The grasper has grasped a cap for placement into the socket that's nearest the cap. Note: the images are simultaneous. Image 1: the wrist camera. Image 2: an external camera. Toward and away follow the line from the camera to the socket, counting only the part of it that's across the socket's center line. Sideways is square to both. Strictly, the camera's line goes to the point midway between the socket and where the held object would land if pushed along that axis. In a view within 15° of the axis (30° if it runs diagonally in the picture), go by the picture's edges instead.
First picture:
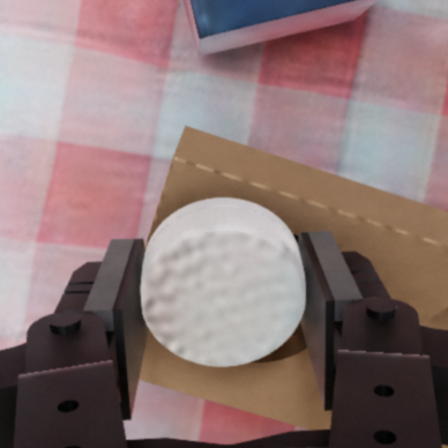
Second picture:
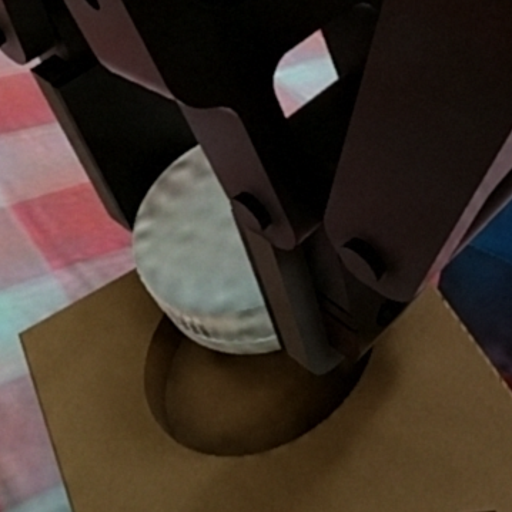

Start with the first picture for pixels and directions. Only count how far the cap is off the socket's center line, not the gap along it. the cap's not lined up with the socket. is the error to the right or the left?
to the left
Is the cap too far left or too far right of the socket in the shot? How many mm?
Left, 8 mm
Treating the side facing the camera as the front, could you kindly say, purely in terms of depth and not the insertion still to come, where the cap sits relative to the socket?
In front of it
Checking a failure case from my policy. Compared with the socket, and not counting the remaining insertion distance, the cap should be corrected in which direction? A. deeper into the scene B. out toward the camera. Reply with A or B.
A
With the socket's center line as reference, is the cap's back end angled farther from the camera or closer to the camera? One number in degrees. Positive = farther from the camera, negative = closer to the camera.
-0.7
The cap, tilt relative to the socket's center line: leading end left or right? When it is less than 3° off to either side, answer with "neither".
Left
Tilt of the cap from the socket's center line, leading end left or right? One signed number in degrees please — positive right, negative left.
-5.5
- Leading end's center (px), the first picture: (222, 268)
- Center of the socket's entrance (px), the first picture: (255, 297)
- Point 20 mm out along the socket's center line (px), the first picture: (252, 348)
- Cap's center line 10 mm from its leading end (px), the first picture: (223, 292)
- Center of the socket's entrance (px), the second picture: (260, 340)
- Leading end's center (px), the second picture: (268, 254)
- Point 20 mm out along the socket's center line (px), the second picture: (211, 274)
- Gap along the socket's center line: 5 mm
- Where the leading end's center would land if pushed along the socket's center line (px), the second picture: (279, 271)
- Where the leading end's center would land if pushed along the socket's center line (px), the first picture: (224, 257)
